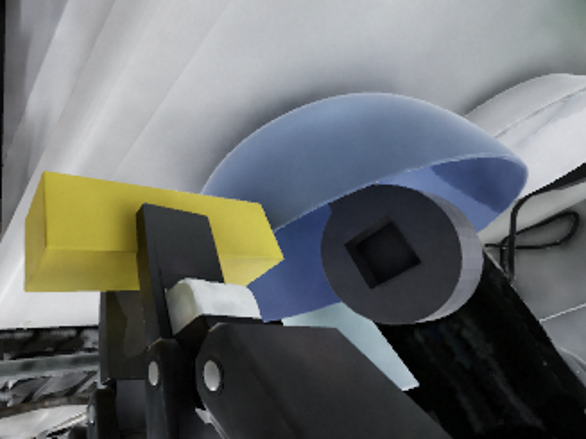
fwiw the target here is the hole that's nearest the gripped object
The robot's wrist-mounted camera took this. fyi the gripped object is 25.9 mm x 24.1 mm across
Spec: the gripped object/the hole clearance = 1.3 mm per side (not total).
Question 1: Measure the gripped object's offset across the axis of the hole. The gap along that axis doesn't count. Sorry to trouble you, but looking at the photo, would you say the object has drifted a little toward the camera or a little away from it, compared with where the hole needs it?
away
